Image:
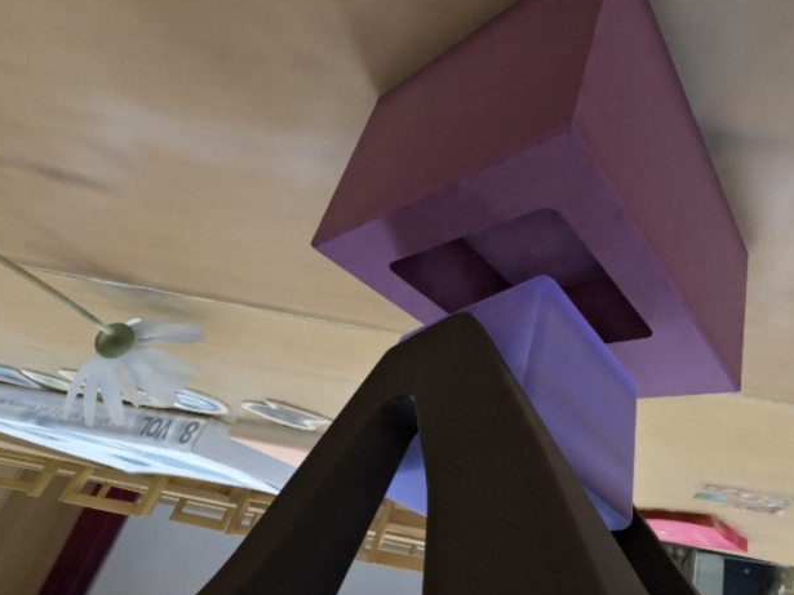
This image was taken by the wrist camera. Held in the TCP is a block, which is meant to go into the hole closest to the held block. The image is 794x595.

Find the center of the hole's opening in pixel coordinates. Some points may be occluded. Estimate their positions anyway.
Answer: (524, 301)
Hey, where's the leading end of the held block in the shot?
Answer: (522, 358)
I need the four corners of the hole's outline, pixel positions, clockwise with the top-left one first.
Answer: (383, 265), (553, 203), (656, 336), (507, 358)
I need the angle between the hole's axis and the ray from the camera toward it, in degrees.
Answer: 58
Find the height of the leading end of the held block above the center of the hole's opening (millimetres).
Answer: 8.1
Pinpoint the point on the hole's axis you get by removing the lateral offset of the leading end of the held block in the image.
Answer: (513, 344)
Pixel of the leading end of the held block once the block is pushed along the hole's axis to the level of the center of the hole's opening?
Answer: (532, 317)
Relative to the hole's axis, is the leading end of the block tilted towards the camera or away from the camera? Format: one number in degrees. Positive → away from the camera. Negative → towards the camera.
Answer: 13
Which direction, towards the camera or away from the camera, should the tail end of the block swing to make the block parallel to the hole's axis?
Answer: Away
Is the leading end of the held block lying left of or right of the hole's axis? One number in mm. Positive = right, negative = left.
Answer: 2.0
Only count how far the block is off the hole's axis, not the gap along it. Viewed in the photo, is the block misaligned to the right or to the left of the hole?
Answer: Right
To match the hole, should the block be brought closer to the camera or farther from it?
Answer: Closer
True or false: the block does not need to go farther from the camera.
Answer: True
